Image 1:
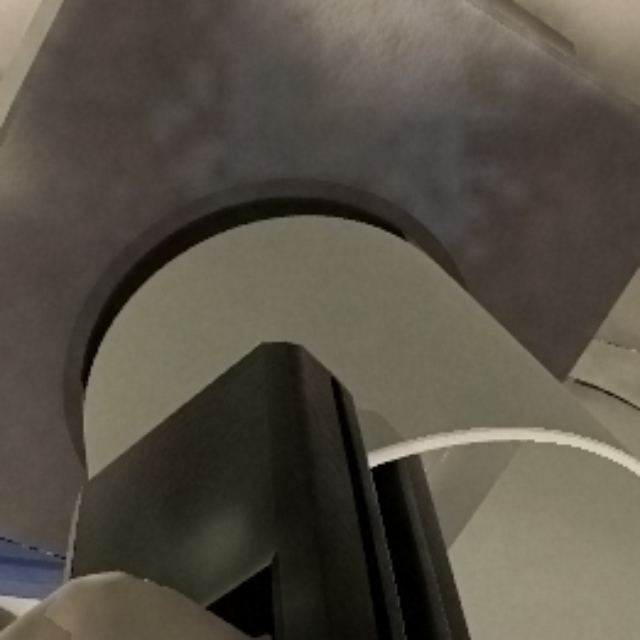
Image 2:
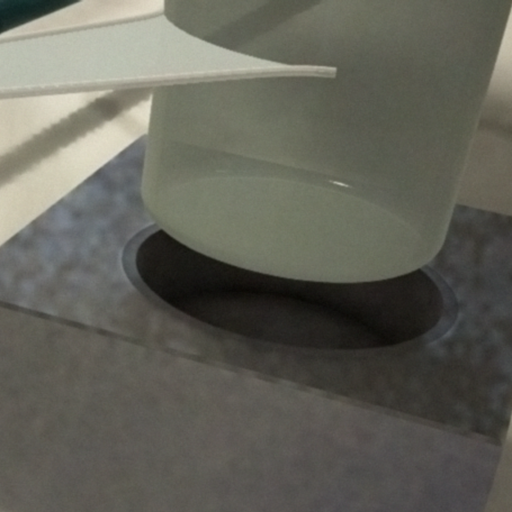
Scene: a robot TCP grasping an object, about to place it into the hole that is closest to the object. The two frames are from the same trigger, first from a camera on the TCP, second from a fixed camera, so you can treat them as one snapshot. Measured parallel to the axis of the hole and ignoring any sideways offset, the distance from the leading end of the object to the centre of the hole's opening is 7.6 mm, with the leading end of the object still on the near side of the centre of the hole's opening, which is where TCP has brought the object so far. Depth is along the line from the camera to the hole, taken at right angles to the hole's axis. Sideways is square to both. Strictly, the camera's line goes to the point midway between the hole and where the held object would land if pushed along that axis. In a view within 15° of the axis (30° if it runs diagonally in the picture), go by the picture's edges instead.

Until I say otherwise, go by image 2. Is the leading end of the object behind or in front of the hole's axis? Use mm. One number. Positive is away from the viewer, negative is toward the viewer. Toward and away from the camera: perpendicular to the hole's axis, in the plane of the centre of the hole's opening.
2
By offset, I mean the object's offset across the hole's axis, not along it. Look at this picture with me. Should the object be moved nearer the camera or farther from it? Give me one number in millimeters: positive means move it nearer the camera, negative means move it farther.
+2 mm
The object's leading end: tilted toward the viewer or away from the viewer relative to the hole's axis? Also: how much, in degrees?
0°
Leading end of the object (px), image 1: (285, 400)
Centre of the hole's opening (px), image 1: (278, 384)
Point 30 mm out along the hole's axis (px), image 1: (348, 531)
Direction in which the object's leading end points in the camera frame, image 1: [-0.26, -0.46, 0.85]
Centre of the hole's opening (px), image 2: (287, 276)
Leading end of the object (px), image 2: (287, 224)
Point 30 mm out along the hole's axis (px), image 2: (325, 84)
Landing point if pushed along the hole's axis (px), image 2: (278, 270)
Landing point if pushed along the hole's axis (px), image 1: (270, 369)
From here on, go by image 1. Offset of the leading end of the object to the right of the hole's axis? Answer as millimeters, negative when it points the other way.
0
